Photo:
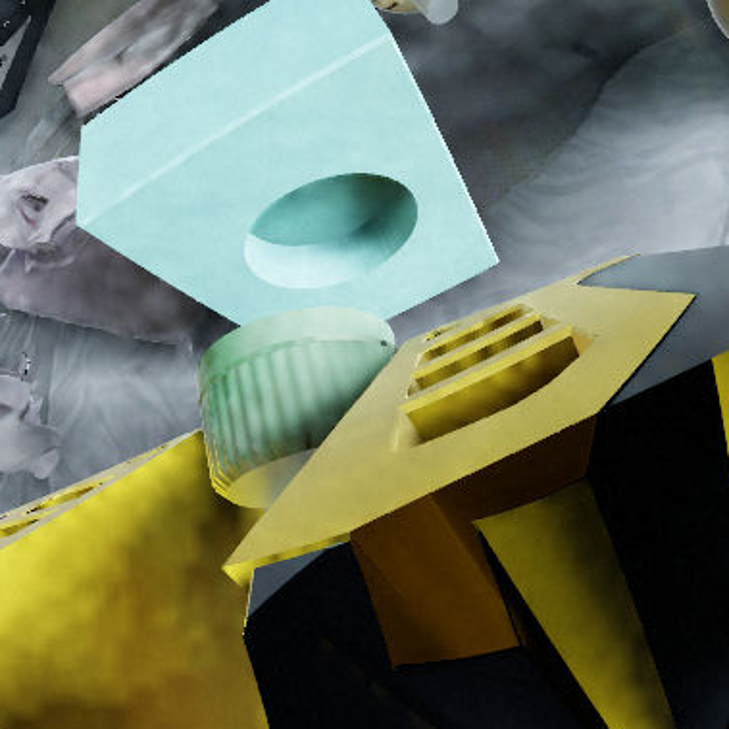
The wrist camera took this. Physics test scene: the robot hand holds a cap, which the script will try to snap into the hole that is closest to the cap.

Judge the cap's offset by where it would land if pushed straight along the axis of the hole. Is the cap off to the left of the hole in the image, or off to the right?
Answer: It's off to the left.

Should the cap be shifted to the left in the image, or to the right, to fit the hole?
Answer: It should be shifted to the right.

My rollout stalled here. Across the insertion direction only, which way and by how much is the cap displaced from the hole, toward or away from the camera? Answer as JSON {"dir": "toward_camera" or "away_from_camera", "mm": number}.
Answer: {"dir": "toward_camera", "mm": 3.7}

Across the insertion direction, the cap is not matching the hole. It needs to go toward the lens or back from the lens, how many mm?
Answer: Back from the lens, 3.7 mm.

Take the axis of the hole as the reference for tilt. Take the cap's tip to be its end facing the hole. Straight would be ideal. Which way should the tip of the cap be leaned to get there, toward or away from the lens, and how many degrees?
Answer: Toward the lens, 3.8°

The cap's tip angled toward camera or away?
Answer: away
